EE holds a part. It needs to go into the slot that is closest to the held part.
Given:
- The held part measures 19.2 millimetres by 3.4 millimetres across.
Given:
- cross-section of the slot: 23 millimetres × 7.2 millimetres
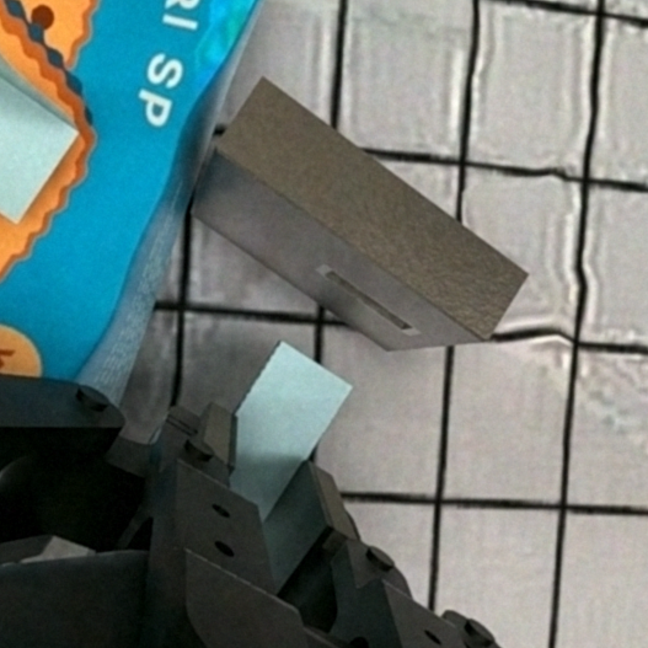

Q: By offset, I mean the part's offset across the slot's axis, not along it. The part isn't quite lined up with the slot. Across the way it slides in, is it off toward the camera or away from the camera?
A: toward
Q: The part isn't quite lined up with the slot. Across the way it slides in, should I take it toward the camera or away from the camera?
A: away
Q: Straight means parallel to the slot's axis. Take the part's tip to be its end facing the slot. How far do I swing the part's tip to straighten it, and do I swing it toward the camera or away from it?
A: 5.9°, away from the camera
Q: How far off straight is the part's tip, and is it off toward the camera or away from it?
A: 5.9°, toward the camera
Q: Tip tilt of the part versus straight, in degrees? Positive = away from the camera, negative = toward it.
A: -5.9°
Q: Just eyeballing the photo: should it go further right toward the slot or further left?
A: It should go further right.
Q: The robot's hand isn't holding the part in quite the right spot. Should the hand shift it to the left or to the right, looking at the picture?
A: It should shift it to the right.
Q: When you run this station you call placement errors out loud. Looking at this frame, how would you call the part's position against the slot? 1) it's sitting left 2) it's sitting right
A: 1
